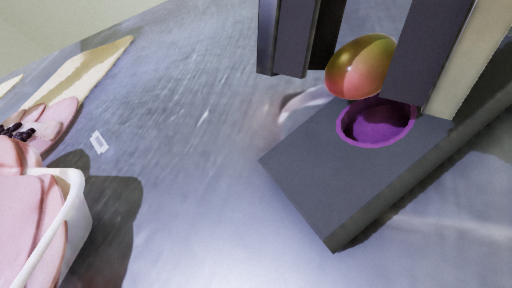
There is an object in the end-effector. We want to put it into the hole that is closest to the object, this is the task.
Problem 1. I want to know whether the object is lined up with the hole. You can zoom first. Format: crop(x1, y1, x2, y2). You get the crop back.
crop(270, 10, 460, 200)
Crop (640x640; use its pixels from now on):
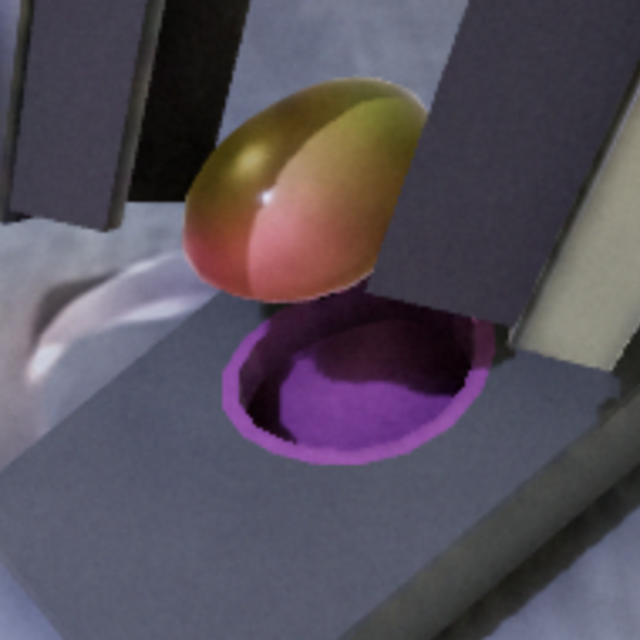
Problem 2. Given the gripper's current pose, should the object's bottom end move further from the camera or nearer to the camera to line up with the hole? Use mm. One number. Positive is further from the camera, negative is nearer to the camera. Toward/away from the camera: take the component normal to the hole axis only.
-0.6
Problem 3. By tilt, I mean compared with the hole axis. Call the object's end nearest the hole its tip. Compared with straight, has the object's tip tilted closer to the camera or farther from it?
Farther from the camera.
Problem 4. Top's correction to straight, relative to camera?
4° away from the camera.
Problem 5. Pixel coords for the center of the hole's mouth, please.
[352, 358]
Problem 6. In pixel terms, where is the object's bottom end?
[310, 216]
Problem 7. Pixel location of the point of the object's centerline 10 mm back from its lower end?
[296, 116]
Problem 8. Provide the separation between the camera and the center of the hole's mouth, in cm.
8.6 cm
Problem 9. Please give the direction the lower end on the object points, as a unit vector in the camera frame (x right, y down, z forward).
[0.44, 0.50, 0.74]
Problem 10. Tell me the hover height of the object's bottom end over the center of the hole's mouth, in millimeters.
18.0
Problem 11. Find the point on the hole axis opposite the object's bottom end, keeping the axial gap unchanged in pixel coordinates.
[341, 215]
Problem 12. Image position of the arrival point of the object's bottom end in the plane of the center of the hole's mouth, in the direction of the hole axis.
[327, 357]
